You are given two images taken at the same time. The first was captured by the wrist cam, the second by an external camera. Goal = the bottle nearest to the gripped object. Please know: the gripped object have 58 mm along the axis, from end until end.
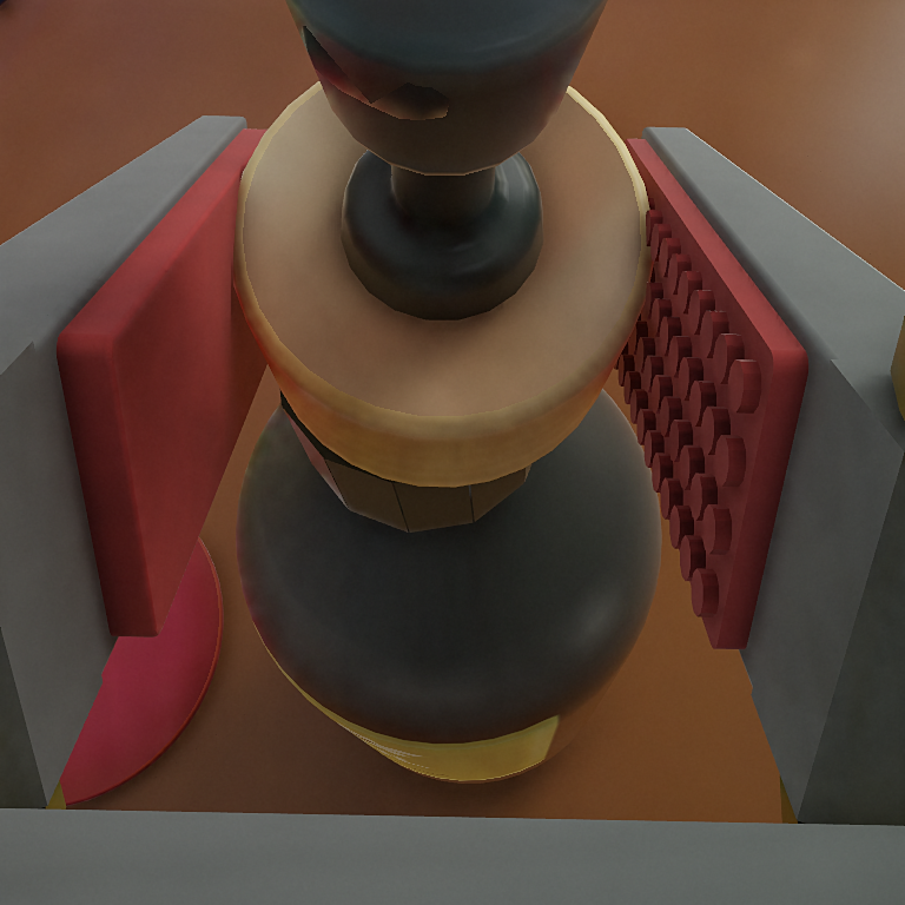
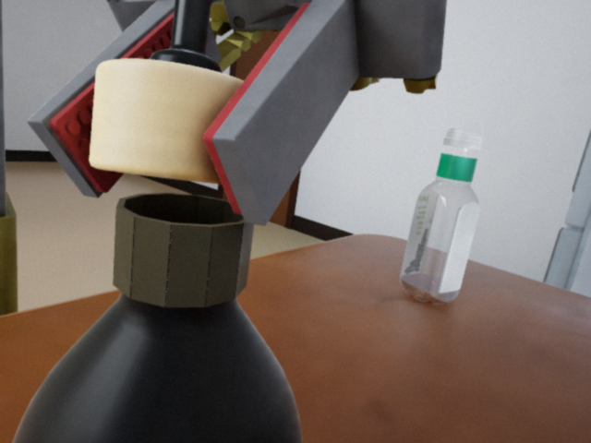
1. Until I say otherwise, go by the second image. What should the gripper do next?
Swing the gripped object's tail end 9 deg towards the camera, pivoting on its bottom. Move the gripped object 3 mm right and 2 mm towards the camera. Then slide it straight on.
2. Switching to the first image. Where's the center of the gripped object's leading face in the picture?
x=441, y=321
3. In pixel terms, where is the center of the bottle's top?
x=411, y=352
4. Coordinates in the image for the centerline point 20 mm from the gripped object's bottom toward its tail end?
x=442, y=236
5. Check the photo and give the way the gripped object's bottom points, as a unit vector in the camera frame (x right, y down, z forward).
[-0.02, 0.24, 0.97]
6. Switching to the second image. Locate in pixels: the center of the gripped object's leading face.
x=176, y=177
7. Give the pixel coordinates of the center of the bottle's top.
x=188, y=207
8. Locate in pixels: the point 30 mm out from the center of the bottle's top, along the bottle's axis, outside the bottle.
x=199, y=75
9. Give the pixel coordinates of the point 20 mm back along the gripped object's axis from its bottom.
x=184, y=91
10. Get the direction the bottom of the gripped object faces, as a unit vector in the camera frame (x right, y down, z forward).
[-0.12, 0.99, 0.09]
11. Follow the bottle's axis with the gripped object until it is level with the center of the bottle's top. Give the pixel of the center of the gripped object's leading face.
x=174, y=204
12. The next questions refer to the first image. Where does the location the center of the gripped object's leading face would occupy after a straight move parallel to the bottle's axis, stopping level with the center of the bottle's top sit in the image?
x=445, y=349
